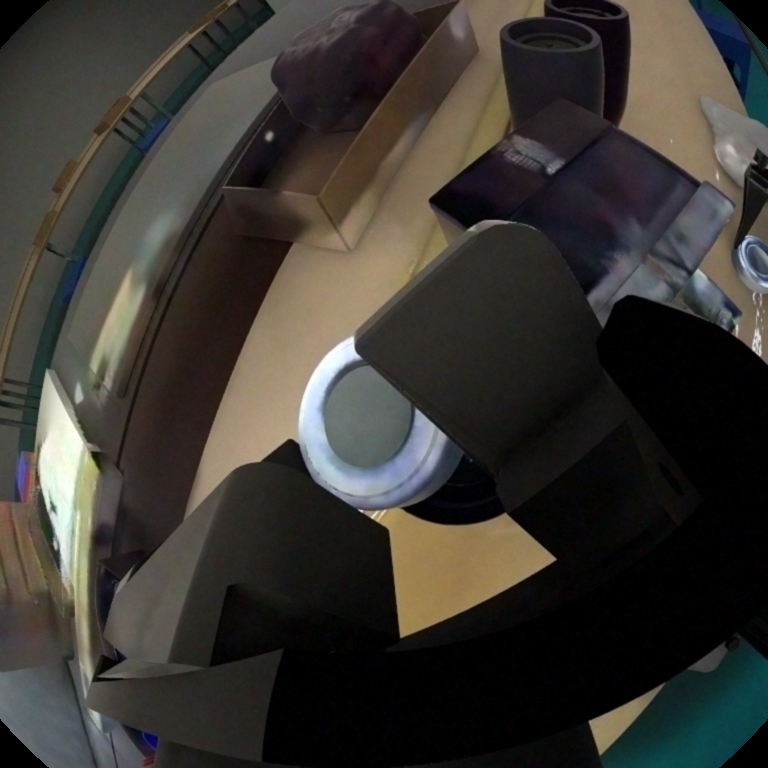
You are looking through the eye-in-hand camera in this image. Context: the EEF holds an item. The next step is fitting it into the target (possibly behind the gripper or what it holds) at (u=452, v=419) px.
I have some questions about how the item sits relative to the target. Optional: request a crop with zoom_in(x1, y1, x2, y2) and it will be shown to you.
zoom_in(170, 210, 620, 660)
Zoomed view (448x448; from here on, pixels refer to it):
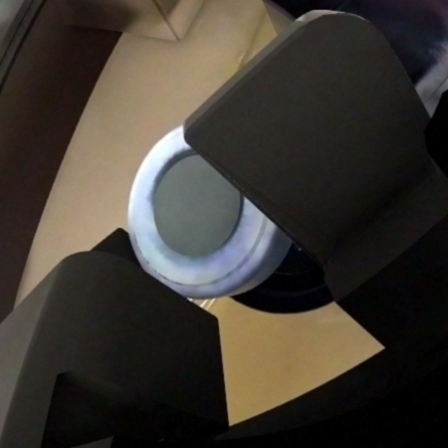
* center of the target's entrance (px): (281, 208)
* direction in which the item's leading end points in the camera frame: [0.51, 0.23, 0.83]
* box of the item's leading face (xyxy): [150, 129, 298, 296]

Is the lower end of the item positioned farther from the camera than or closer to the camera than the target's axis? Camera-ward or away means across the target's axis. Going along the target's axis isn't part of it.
farther
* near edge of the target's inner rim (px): (367, 236)
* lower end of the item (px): (216, 210)
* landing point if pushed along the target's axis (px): (222, 212)

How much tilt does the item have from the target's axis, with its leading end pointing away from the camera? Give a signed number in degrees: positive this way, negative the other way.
-9

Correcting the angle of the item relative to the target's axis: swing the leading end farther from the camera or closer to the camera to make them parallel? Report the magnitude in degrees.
farther, 9°
